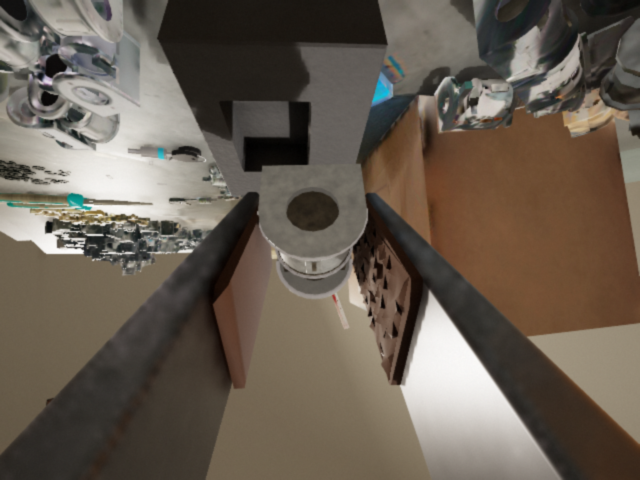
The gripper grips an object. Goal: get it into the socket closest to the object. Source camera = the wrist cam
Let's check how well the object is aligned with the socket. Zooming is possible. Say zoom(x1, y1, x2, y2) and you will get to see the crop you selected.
zoom(90, 0, 470, 380)
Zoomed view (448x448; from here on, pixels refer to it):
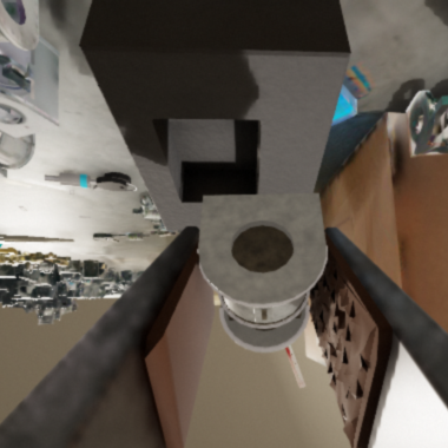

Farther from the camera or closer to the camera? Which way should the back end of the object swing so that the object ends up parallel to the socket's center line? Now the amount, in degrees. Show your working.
If it were straight, the object would be seen about 60° from end-on
It's seen about 54° from end-on
Its back end leans 60 - 54 = 6° closer to the camera, so its leading end points farther from the camera
Final answer: 6° farther

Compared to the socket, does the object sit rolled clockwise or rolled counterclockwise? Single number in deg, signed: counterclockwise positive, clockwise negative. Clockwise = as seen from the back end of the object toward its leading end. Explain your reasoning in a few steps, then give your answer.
Across its leading end, its midline runs from (214, 240) to (310, 237)
Matched to the socket, that would run from (214, 238) to (310, 239)
So it's rolled about 3° counterclockwise
Final answer: 3

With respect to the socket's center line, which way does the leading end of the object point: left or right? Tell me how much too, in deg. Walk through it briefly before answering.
Leading end at (262, 239)
20 mm back along its center line: (264, 300)
If it were straight, that would be at (265, 303)
The difference has a component of 1.8 px left
At about 3.72 px/mm, that's 1.8 / 3.72 = 0.5 mm
Its back end leans asin(0.5 / 20) = 1° that way, so its leading end points right
Final answer: 1° right

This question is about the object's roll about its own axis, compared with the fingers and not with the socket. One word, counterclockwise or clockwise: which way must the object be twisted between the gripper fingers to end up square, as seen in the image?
clockwise

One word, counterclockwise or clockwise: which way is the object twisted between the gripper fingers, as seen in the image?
counterclockwise

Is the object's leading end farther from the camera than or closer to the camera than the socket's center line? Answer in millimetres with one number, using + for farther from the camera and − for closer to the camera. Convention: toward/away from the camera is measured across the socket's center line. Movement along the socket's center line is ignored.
-10.2

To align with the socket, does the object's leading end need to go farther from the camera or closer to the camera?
farther

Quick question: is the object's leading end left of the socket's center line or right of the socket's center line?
right

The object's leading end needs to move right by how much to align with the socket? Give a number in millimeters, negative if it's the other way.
-15.5
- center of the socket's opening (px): (214, 167)
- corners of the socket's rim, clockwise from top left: (151, 118), (261, 119), (258, 202), (180, 202)
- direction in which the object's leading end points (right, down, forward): [-0.03, -0.88, 0.47]
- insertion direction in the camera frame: [-0.05, -0.92, 0.38]
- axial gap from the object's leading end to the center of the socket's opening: 35.6 mm
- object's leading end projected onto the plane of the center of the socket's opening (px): (258, 147)
